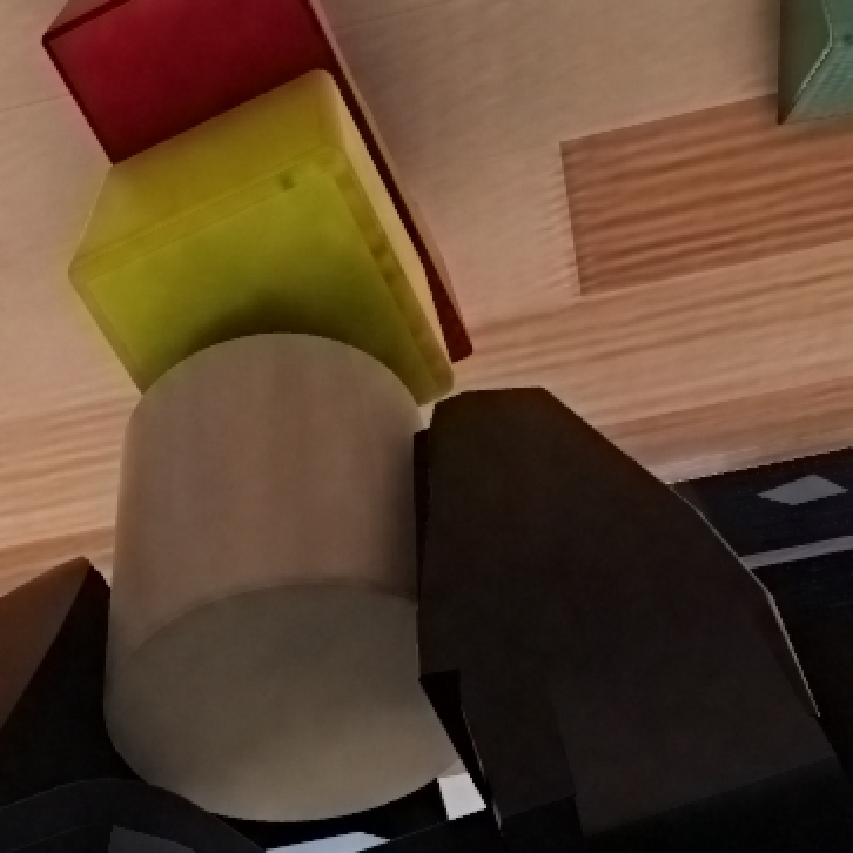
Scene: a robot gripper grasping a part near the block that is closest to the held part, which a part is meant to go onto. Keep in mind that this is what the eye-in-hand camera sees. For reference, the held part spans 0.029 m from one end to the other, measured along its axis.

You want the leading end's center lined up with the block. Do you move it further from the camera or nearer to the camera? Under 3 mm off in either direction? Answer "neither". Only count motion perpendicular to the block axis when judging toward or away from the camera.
Nearer

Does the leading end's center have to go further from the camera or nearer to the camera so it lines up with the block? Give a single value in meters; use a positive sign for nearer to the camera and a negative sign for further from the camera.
0.0096

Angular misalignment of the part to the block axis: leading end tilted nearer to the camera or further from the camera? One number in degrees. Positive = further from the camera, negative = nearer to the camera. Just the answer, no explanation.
-6

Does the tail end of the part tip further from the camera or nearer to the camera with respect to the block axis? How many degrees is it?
Further, 6 degrees

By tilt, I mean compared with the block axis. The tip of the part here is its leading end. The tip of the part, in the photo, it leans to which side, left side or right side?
left

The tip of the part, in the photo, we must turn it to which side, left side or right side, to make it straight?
right
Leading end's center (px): (274,453)
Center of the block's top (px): (264,339)
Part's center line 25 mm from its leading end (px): (296,670)
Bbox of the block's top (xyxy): [58, 149, 459, 501]
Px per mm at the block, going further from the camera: 9.0
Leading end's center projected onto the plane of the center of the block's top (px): (274,422)
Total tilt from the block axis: 7 degrees
